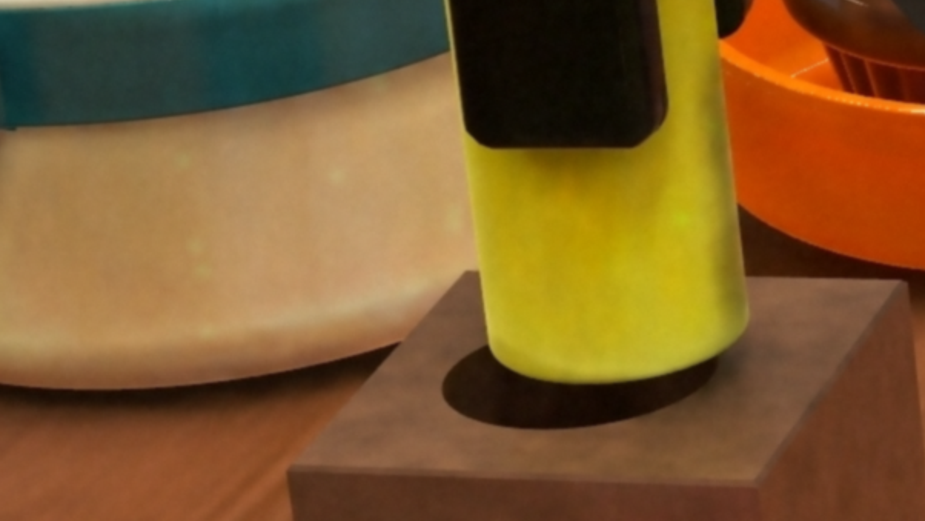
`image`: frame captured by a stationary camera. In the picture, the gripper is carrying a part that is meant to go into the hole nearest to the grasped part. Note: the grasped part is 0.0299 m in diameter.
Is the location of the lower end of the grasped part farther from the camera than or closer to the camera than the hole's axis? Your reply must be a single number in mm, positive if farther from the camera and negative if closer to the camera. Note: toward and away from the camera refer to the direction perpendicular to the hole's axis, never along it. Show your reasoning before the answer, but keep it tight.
Bottom at [619, 334], hole at [580, 373]
Gap along the axis ≈ 4.6 mm
Pushed straight in, it lands at [624, 370]
Its miss has a component of 2.9 px closer to the camera
Scale that way ≈ 3.31 px/mm
Offset = 2.9 / 3.31 = 0.9 mm
=> -0.9

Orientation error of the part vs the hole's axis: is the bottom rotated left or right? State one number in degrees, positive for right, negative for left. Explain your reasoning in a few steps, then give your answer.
Bottom at [619, 334]
20 mm back along its center line: [600, 171]
If it were straight, that would be at [599, 171]
The difference has a component of 0.0 px right
At about 8.85 px/mm, that's 0.0 / 8.85 = 0.0 mm
Its back end leans asin(0.0 / 20) = 0° that way
=> 0

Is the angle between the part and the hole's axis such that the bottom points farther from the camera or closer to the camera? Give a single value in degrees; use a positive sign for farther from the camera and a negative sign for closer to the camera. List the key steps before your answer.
If it were straight, the part would be seen about 68° from end-on
It's seen about 68° from end-on
Its back end leans 68 - 68 = 0°
=> 0

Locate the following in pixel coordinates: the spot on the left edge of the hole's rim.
[441, 390]

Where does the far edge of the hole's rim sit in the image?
[574, 321]

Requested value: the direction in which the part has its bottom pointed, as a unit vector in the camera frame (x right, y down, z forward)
[0.12, 0.92, 0.39]
